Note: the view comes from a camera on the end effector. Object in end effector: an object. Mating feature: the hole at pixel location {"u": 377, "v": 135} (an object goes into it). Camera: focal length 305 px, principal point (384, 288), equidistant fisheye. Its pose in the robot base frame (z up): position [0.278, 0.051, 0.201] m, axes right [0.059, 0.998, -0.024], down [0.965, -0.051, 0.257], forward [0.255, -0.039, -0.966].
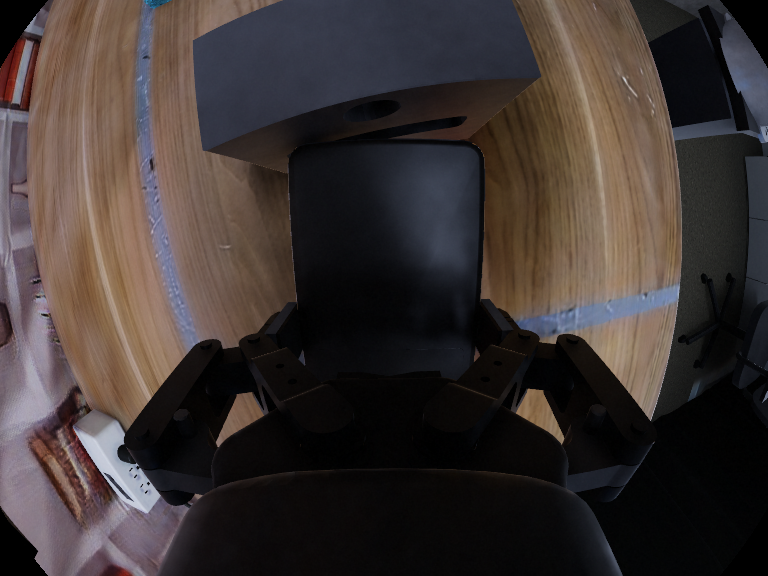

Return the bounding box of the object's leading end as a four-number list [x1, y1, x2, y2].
[294, 139, 477, 148]

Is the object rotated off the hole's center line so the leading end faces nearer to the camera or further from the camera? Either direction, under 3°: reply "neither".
neither

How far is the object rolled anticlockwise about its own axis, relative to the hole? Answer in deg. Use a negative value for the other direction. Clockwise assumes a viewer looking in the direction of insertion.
-1

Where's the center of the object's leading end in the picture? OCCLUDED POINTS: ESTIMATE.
(385, 140)

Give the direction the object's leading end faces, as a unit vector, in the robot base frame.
[-1.00, 0.04, 0.02]

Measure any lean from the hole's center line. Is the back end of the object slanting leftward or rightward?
It slants leftward.

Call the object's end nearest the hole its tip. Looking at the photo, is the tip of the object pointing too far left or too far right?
It's pointing too far right.

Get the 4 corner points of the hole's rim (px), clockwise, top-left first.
(283, 155), (469, 115), (460, 126), (297, 161)

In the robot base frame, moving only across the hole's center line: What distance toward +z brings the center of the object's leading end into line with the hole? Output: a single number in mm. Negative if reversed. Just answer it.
-17.9

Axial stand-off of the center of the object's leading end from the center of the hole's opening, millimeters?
7.4 mm

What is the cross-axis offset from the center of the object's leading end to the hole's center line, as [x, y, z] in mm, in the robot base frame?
[0.5, -3.1, -17.9]

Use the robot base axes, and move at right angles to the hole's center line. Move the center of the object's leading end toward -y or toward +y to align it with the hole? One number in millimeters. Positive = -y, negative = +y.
3.1

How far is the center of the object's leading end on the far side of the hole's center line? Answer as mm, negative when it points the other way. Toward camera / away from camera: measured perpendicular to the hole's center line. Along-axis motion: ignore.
-17.9

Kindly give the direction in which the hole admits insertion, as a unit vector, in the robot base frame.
[-0.99, -0.16, 0.00]

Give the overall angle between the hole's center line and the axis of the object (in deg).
11°
